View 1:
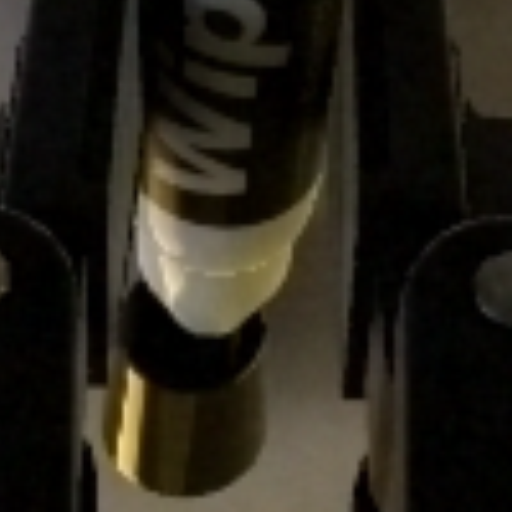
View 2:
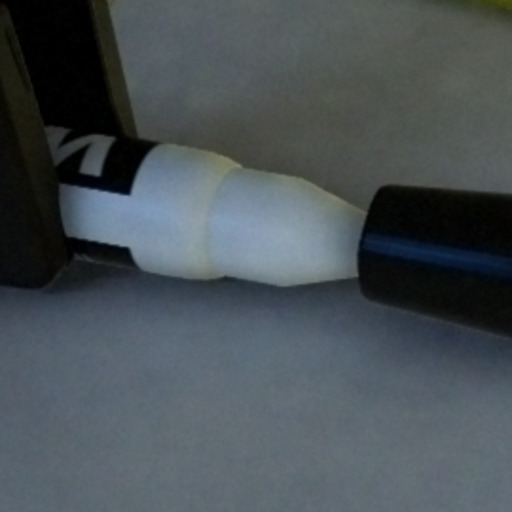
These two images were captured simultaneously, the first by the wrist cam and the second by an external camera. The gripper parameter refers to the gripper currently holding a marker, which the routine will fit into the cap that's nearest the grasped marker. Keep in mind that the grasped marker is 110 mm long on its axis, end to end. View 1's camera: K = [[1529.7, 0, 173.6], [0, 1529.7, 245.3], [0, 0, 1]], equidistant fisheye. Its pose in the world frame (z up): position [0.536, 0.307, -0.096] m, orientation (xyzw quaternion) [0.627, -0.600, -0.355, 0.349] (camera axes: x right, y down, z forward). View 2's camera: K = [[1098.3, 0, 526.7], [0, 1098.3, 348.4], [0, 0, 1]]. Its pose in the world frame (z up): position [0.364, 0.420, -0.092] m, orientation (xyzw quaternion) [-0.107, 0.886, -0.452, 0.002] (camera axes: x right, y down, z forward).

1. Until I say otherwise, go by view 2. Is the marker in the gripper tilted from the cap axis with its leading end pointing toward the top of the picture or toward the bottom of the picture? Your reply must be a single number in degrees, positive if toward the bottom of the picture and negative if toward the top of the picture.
1
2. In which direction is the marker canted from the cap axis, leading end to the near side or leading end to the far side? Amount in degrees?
far side, 1 degree
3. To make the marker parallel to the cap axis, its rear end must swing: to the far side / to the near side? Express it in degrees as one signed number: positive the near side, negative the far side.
-1
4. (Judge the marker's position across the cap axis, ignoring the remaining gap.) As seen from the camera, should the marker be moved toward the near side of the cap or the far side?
near
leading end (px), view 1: (209, 299)
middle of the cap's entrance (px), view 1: (191, 325)
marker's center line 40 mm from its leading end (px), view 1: (231, 58)
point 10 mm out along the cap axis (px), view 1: (195, 276)
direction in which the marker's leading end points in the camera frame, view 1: [-0.02, 0.50, 0.87]
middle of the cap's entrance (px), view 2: (378, 243)
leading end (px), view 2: (366, 246)
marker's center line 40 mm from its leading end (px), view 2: (78, 192)
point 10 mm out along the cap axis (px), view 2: (304, 230)
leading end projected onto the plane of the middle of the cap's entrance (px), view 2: (382, 248)
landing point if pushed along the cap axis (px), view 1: (208, 310)
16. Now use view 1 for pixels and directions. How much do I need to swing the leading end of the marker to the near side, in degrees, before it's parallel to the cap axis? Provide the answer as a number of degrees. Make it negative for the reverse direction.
1
